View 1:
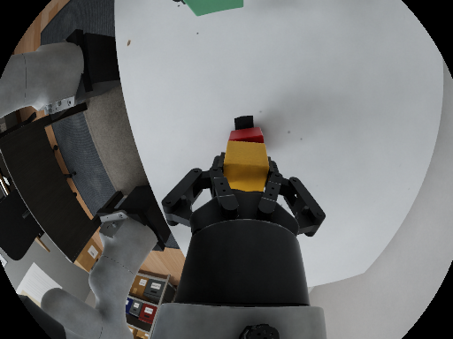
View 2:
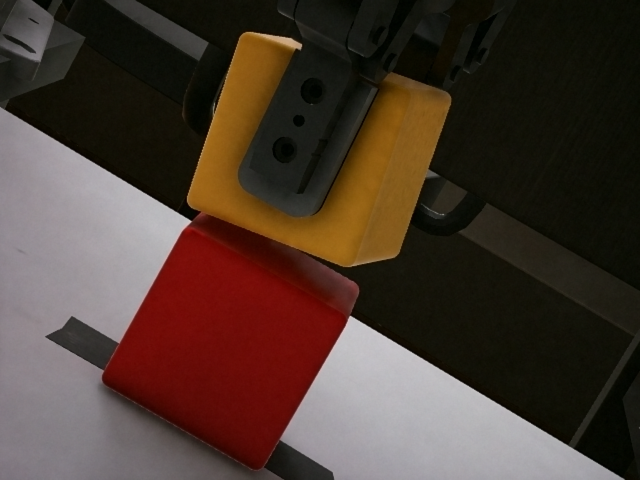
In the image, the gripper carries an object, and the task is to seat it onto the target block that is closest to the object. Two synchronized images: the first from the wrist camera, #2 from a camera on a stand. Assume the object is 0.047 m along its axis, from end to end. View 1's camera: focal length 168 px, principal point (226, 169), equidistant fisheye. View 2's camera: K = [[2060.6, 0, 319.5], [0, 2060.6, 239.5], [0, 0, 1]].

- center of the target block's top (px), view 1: (248, 154)
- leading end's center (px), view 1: (245, 156)
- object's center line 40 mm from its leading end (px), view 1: (244, 177)
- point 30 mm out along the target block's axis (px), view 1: (248, 164)
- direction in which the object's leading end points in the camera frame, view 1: [0.10, -0.65, 0.76]
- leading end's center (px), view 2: (293, 233)
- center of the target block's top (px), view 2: (277, 256)
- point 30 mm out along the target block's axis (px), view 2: (334, 157)
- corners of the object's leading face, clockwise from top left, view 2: (182, 205), (243, 201), (397, 260), (348, 270)
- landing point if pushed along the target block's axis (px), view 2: (281, 254)
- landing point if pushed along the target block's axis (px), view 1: (245, 154)

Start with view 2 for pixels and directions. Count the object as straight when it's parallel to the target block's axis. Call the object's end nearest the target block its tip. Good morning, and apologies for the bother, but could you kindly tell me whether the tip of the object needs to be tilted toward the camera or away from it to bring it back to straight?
Away

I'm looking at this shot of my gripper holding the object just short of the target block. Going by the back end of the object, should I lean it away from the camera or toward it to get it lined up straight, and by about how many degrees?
Toward the camera, 2°

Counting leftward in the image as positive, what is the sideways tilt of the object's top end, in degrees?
11°

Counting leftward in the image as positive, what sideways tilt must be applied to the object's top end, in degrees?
-11°

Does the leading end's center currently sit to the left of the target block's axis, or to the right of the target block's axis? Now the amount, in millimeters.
right, 0.6 mm

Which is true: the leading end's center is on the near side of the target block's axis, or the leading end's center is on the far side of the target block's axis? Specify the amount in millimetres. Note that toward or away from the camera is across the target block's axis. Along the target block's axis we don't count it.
far side, 3.9 mm

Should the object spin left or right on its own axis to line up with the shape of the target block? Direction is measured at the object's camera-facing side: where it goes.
right
